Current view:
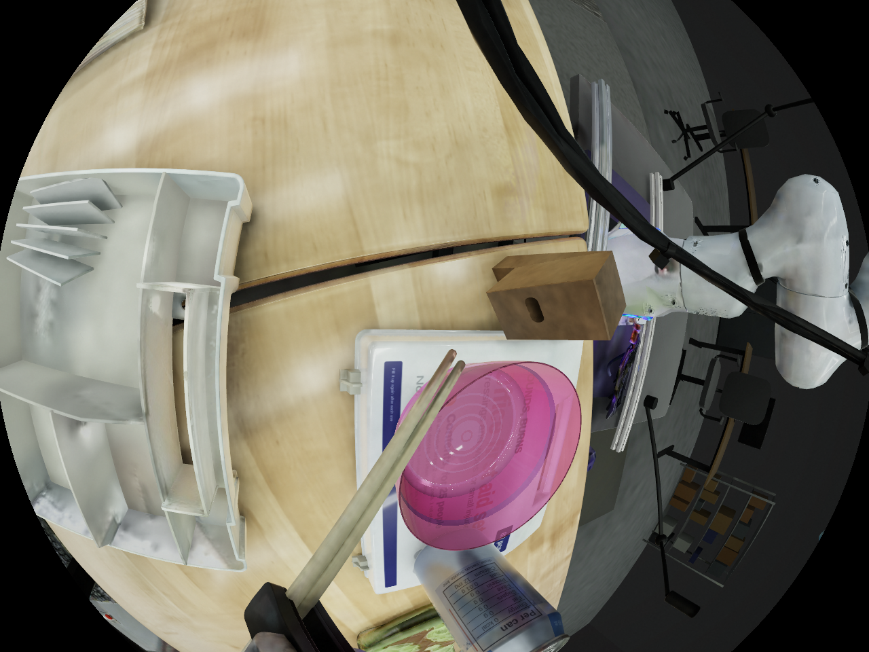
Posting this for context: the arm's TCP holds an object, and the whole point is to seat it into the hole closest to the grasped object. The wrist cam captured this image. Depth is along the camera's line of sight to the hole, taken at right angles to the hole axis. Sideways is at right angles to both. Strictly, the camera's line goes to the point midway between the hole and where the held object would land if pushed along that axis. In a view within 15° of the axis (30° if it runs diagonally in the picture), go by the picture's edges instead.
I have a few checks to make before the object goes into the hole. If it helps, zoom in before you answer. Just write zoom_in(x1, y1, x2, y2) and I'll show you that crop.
zoom_in(350, 230, 560, 440)
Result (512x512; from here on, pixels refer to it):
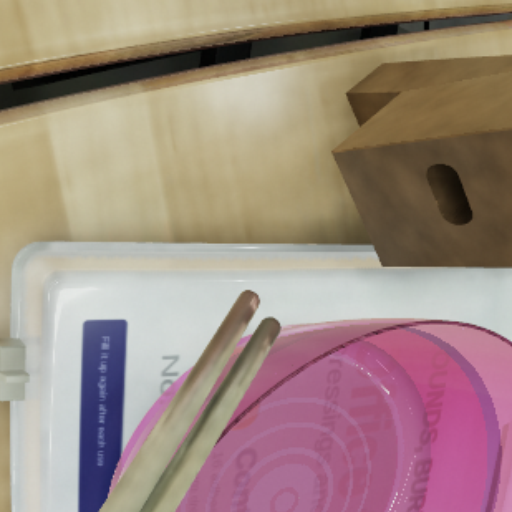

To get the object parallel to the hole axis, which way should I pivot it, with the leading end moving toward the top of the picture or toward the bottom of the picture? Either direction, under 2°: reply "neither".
Down

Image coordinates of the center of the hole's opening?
(449, 195)

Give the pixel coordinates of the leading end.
(263, 308)

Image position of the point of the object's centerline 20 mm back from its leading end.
(207, 400)

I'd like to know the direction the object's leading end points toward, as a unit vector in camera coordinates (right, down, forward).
[0.49, -0.69, 0.54]

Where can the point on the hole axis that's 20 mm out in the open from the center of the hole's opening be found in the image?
(402, 247)

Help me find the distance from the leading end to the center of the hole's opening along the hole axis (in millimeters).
52

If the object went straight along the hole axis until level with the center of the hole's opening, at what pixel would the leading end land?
(416, 160)
